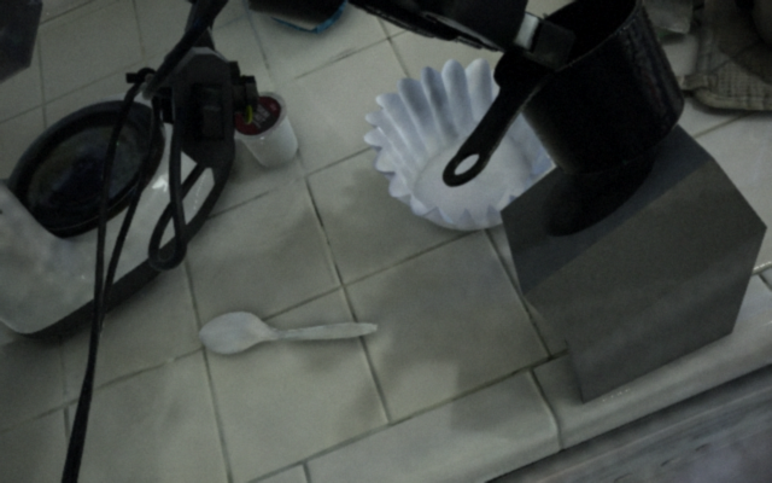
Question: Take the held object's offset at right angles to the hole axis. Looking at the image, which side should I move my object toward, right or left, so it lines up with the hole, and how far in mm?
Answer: Left, 26 mm
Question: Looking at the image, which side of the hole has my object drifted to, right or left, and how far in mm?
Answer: Right, 26 mm
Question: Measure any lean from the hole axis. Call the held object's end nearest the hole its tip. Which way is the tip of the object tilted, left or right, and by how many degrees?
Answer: Left, 9 degrees
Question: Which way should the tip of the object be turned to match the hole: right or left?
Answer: Right
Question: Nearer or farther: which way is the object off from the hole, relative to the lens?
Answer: Nearer
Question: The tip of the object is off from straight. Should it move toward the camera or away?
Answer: toward
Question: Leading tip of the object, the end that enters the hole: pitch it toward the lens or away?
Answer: Toward the lens
